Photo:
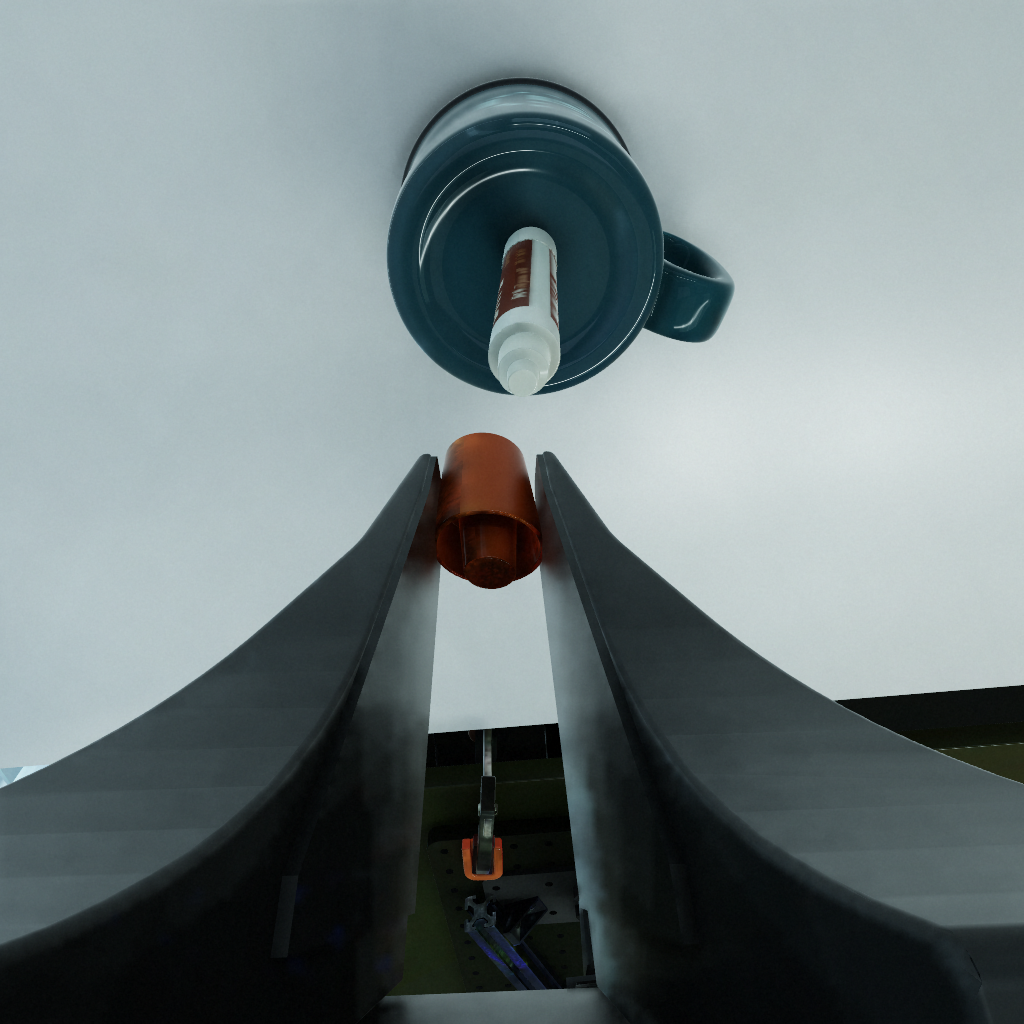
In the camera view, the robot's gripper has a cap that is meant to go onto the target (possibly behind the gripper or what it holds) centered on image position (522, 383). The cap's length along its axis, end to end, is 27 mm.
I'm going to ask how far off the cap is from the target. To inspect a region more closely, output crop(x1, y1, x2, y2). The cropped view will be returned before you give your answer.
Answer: crop(350, 320, 680, 650)
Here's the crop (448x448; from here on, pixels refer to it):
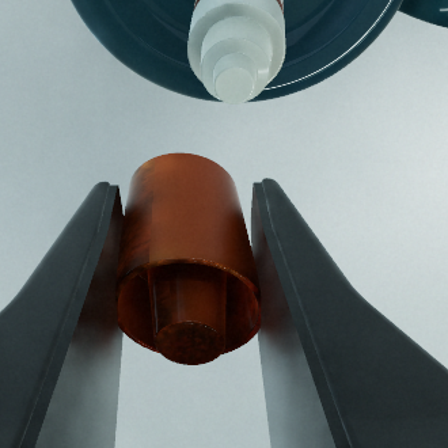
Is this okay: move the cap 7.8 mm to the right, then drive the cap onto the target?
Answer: Not yet. Tilt the cap's rear end 13° toward the viewer, pivoting on its leading end. Then make that move, and slide it straight on.
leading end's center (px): (183, 192)
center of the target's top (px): (234, 86)
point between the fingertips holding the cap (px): (180, 200)
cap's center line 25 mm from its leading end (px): (178, 335)
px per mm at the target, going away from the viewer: 5.8
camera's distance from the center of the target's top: 16.6 cm
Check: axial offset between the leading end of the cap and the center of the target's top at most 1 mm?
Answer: no
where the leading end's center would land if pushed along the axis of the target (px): (186, 97)
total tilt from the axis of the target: 13°
